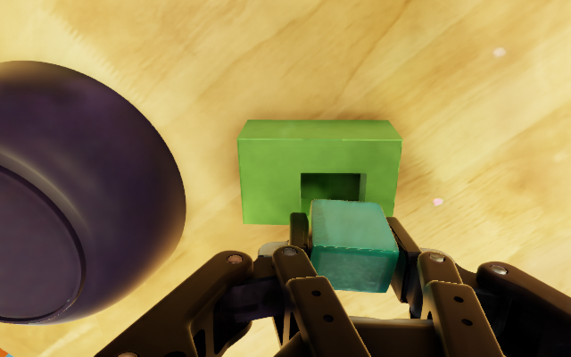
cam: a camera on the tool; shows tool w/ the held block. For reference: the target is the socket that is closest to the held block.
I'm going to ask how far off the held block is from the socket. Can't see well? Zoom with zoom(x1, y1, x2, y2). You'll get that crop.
zoom(240, 110, 400, 270)
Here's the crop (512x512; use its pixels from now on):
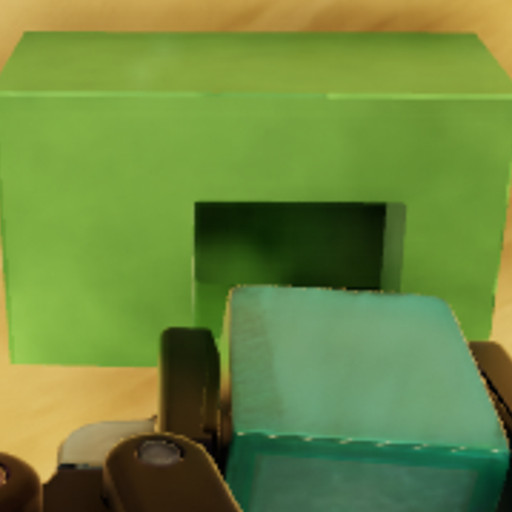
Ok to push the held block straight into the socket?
No. Swing the held block's tail end 5° closer to the camera, pivoting on its leading end. Twist it 5° counterclockwise, as seen from its tail end. Shift the held block 3 mm left and 2 mm closer to the camera. Then push it straight in.
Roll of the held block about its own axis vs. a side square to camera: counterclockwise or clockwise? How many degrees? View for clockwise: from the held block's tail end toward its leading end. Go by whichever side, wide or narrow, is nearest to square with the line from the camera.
Clockwise, 16°
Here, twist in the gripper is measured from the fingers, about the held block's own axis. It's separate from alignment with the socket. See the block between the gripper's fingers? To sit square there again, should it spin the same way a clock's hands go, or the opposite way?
It should spin the opposite way to a clock's hands, by 2°.
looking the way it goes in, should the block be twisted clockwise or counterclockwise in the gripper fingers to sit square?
counterclockwise
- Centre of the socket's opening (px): [296, 273]
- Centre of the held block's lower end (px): [327, 355]
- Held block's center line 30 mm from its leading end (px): [352, 497]
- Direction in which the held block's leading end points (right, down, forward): [0.03, -0.50, 0.87]
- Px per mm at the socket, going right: 6.0
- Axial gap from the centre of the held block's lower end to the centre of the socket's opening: 24 mm
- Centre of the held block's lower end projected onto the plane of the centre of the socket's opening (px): [314, 281]
